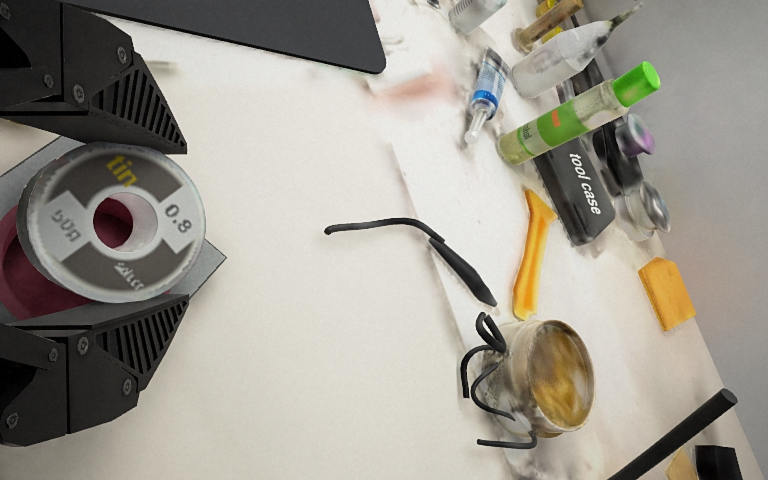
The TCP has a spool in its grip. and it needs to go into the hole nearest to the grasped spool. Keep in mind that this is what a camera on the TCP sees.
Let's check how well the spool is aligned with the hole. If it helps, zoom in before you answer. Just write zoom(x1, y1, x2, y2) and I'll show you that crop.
zoom(0, 140, 280, 420)
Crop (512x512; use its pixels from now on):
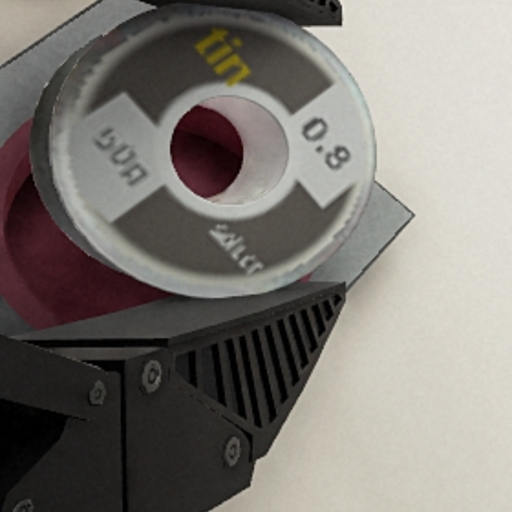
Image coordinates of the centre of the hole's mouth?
(165, 218)
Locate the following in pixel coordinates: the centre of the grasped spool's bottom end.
(191, 152)
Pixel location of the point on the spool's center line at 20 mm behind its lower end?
(217, 153)
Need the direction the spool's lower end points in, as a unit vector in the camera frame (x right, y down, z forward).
[-0.67, -0.04, 0.74]
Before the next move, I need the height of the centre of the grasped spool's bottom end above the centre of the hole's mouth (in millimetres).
16.4
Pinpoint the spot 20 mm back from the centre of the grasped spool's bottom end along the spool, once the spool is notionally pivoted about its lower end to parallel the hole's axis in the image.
(205, 119)
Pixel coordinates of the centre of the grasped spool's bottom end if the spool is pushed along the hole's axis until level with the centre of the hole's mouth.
(180, 175)
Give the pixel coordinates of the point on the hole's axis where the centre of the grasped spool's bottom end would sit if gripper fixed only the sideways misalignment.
(174, 198)
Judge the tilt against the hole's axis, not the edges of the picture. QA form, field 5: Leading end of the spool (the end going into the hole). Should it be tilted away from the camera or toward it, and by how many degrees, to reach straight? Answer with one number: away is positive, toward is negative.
-16°
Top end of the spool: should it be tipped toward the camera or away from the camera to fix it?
away
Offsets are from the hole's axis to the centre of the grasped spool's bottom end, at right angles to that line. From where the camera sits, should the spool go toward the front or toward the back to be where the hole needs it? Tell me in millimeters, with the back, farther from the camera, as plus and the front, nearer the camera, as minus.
-10.9 mm
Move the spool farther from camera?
No
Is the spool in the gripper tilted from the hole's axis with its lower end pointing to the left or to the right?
Left
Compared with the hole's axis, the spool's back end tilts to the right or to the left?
Right
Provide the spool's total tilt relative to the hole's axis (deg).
20
